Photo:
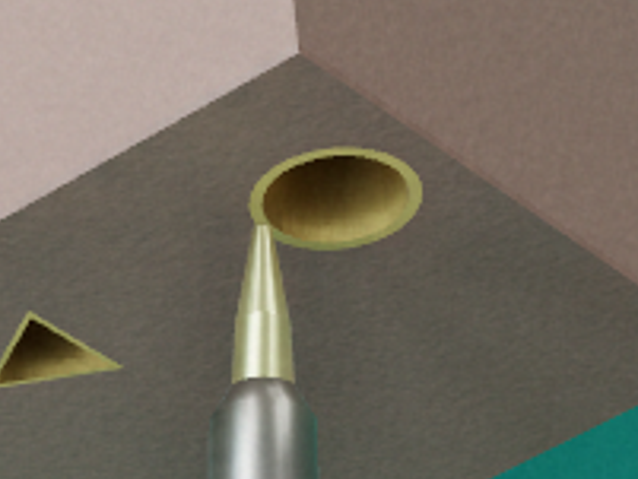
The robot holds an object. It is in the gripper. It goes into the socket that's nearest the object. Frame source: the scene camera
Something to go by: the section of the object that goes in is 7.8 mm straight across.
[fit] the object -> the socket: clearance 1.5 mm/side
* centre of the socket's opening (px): [335, 199]
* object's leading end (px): [262, 223]
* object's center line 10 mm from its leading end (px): [262, 345]
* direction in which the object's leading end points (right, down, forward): [-0.01, -0.88, 0.47]
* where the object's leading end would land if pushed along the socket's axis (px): [258, 185]
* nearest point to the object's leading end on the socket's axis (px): [340, 237]

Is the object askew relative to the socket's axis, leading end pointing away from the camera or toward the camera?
toward

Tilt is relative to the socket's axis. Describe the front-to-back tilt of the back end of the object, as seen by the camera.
Leaning away from the camera

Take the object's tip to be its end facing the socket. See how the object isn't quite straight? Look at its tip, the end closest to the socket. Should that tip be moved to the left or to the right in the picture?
Left

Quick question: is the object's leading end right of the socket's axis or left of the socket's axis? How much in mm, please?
5.5 mm left

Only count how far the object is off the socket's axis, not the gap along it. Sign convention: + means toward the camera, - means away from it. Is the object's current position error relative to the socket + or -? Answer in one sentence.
The error is +.

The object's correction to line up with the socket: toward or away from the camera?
Away
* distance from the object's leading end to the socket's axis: 6.1 mm
